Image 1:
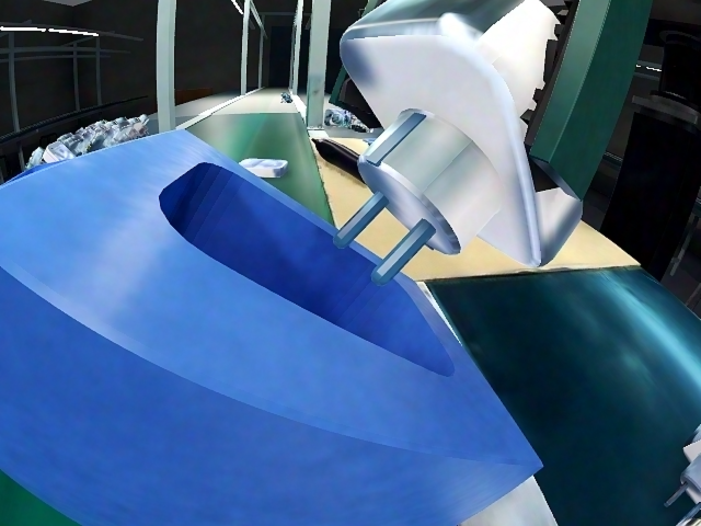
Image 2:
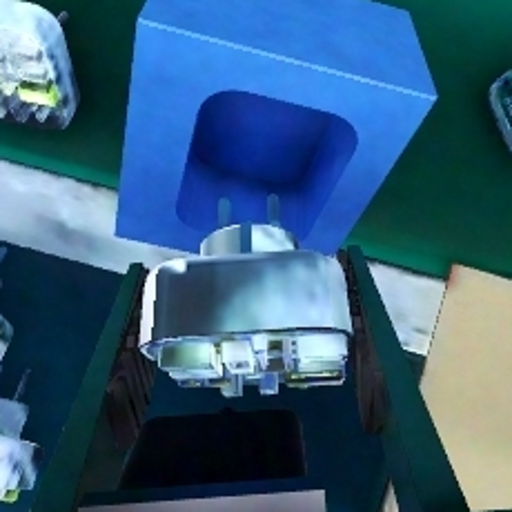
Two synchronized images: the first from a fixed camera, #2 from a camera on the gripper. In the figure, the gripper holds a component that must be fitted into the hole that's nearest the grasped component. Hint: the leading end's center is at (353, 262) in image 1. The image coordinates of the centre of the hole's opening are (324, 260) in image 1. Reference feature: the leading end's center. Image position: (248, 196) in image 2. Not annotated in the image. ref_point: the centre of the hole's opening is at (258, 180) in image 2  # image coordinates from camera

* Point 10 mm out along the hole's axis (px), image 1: (347, 229)
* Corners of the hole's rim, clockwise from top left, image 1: (134, 211), (209, 156), (398, 279), (470, 388)
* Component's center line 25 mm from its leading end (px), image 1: (419, 193)
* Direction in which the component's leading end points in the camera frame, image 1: [-0.69, 0.72, 0.01]
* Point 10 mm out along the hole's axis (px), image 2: (256, 200)
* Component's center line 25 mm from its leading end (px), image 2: (250, 259)
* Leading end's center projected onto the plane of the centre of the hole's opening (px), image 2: (249, 188)
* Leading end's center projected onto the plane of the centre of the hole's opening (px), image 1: (343, 275)

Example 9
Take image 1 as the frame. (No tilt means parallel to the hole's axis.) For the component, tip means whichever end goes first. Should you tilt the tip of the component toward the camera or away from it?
away

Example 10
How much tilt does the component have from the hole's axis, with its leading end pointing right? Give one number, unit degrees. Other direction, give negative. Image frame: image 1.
-5.5

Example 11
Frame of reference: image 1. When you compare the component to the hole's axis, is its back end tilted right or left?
Right

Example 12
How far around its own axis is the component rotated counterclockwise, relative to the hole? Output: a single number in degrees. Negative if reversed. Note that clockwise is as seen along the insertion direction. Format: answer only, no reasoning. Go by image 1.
+18.9

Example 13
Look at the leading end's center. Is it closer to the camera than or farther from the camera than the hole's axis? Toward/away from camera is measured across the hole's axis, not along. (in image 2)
Farther

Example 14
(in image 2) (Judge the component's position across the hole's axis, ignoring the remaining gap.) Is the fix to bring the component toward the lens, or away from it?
Toward the lens, 5.4 mm.
